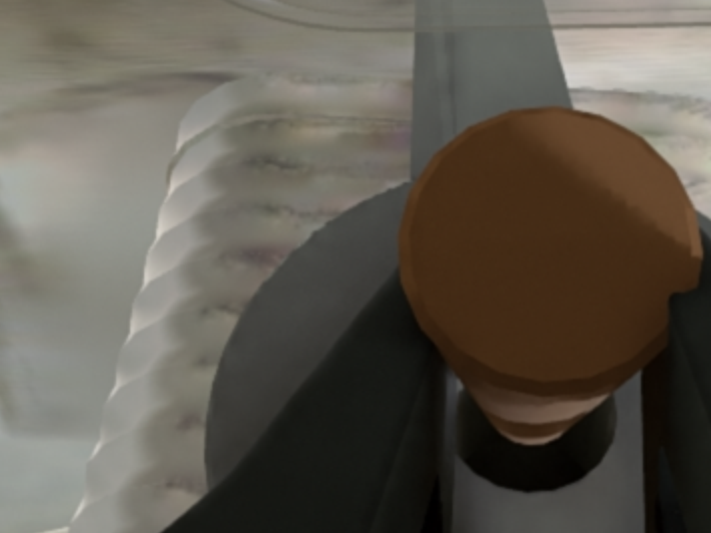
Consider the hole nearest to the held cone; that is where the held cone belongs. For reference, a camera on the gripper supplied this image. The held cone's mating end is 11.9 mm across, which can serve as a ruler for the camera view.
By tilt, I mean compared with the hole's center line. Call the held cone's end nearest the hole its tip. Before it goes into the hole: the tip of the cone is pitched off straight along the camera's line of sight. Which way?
Away from the lens
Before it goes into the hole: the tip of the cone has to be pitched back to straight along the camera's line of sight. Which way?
Toward the lens
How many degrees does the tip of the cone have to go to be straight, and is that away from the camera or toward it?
16.7°, toward the camera
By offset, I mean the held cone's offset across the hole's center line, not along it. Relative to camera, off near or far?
Far
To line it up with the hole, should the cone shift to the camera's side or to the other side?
the camera's side
